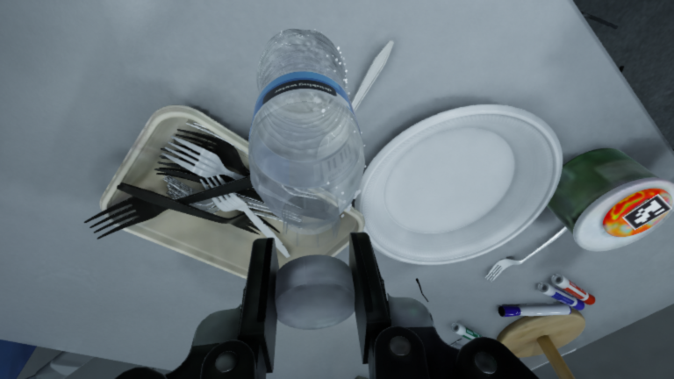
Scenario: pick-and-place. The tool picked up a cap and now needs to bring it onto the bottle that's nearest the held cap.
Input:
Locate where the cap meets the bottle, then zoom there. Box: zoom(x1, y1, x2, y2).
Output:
zoom(220, 150, 390, 320)
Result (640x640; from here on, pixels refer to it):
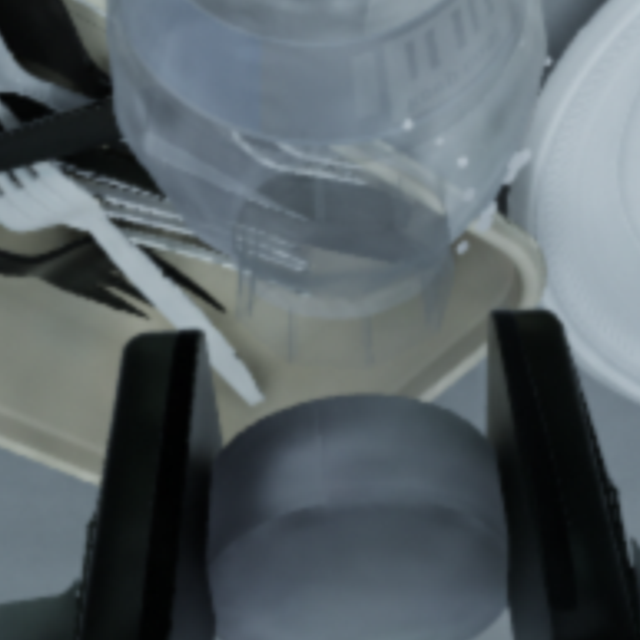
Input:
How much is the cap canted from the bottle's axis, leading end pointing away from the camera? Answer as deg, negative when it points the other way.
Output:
0
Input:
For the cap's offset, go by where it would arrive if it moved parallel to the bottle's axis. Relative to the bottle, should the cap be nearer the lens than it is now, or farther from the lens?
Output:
Nearer
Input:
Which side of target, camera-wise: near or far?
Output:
Far.
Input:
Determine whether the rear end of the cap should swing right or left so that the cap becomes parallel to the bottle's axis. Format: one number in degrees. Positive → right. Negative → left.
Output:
0
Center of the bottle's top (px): (344, 297)
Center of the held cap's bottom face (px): (353, 487)
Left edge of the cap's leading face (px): (200, 500)
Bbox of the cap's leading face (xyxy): [199, 388, 501, 572]
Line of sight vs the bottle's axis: 45 deg
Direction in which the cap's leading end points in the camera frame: [-0.11, -0.63, 0.77]
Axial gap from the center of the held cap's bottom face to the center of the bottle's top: 20.9 mm
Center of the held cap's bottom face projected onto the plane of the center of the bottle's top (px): (343, 331)
